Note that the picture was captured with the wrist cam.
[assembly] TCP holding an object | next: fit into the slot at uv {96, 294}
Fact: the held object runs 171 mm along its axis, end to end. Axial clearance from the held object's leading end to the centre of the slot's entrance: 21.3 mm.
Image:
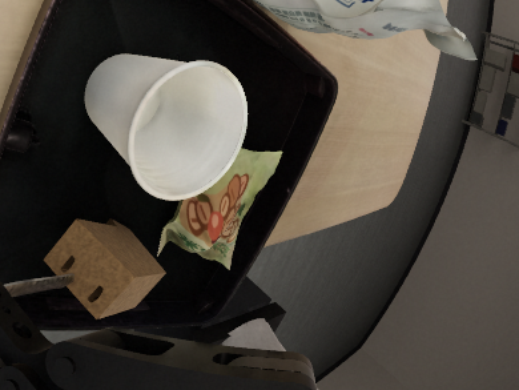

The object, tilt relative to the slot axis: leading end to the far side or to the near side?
Far side
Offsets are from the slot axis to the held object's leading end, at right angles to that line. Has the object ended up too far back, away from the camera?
Yes
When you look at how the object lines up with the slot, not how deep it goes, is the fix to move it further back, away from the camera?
No
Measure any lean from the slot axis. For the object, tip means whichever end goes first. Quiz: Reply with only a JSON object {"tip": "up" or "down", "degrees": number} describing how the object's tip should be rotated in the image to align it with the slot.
{"tip": "down", "degrees": 3}
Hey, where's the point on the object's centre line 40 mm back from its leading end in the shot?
(29, 288)
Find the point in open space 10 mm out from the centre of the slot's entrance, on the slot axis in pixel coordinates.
(87, 296)
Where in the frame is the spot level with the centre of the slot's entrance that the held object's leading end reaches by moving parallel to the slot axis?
(90, 278)
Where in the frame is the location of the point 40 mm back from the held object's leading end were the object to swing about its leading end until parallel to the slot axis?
(26, 283)
